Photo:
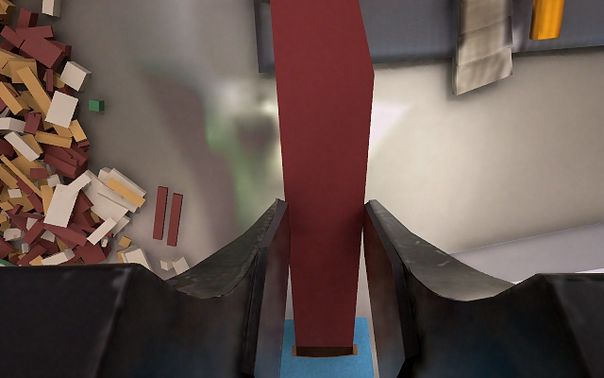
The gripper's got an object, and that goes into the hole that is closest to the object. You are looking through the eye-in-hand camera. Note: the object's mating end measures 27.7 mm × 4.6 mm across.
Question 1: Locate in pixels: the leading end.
[324, 343]
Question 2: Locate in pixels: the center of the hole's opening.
[324, 351]
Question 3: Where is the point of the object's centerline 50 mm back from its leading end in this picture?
[323, 271]
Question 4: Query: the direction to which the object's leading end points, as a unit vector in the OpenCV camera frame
[0.04, 0.81, 0.59]
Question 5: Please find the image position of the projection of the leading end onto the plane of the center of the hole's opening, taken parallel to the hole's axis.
[324, 355]
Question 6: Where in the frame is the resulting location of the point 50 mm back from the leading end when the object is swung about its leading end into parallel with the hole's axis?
[321, 283]
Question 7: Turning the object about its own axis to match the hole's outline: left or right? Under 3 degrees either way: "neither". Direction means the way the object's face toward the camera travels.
neither
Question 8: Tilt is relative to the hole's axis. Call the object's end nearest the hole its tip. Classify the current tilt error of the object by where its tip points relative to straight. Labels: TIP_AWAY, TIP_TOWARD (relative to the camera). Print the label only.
TIP_TOWARD
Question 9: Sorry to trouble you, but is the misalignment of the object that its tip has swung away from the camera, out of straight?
No
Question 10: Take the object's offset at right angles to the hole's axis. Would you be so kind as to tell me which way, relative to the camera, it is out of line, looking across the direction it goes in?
Toward the camera
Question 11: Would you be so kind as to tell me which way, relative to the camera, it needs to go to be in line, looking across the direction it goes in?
Away from the camera
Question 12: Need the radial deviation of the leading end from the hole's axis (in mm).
2 mm
